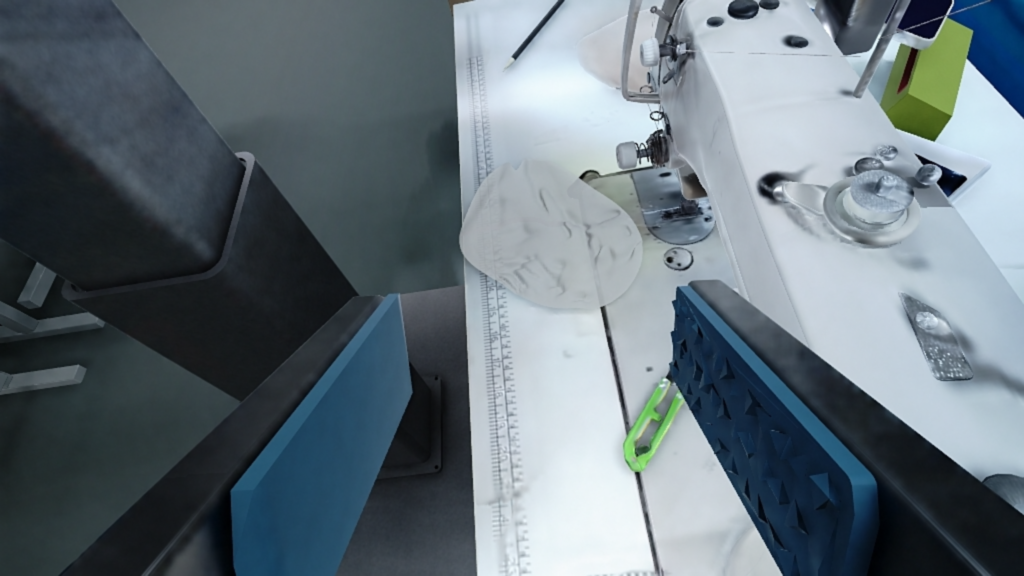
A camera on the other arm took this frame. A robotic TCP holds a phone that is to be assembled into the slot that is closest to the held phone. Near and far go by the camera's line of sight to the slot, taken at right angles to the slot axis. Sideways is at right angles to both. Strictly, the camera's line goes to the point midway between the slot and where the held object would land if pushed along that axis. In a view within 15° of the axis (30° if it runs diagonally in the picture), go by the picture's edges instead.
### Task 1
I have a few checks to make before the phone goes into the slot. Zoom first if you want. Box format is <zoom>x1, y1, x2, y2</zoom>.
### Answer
<zoom>860, 0, 1020, 160</zoom>
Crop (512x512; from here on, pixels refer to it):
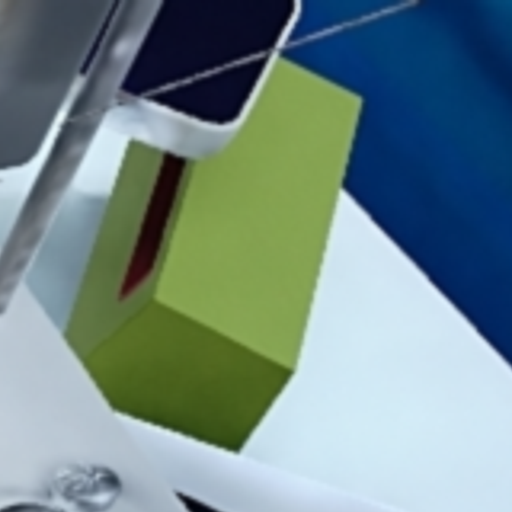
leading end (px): (262, 80)
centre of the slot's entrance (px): (161, 202)
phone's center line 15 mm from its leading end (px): (207, 59)
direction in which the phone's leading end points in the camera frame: [0.81, 0.52, -0.27]
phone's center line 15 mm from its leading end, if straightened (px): (212, 55)

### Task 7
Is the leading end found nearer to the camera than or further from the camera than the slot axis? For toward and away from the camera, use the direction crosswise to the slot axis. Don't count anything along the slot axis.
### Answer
nearer

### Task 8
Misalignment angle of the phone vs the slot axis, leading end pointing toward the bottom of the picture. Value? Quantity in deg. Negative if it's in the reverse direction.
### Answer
-5

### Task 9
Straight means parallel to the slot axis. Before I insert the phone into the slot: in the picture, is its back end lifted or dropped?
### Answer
Dropped

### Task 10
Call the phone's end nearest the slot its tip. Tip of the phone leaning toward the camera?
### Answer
Yes

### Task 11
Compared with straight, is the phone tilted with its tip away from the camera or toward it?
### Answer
It's tilted with its tip toward the camera.

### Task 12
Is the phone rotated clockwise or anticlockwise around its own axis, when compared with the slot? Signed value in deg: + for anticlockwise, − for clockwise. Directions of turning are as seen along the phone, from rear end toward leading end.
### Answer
0
